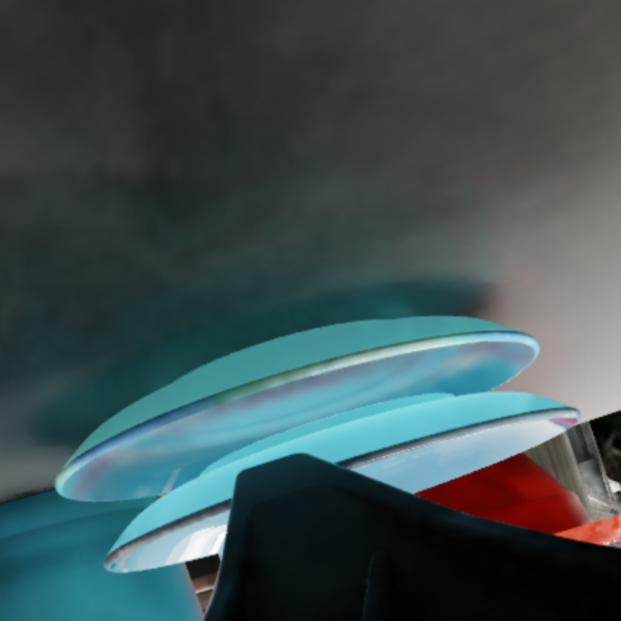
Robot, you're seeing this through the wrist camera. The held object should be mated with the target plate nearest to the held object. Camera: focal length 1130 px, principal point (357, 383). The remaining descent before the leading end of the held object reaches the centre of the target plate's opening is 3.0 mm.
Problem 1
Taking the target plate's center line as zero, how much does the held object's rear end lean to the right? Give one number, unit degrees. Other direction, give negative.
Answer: 1
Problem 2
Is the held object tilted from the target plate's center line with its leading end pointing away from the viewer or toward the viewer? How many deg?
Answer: 0°
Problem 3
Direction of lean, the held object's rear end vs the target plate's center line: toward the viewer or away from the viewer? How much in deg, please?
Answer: 0°
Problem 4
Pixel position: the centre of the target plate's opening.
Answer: (303, 426)
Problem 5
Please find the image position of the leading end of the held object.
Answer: (328, 438)
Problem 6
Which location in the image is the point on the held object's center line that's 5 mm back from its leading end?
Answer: (335, 461)
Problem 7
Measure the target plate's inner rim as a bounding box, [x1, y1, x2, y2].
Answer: [68, 342, 526, 498]
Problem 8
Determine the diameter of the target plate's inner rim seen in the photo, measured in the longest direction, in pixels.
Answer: 477 px
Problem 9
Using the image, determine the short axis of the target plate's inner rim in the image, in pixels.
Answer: 78 px
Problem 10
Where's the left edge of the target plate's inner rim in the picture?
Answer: (75, 495)
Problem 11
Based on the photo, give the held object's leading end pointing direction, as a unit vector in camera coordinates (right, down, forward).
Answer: [-0.30, -0.94, 0.18]
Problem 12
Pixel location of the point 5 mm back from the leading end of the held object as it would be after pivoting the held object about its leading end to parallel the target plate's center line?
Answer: (335, 461)
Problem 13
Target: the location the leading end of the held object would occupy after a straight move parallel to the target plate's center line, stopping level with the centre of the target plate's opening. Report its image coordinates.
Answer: (324, 424)
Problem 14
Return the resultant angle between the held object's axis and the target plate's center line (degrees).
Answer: 1°
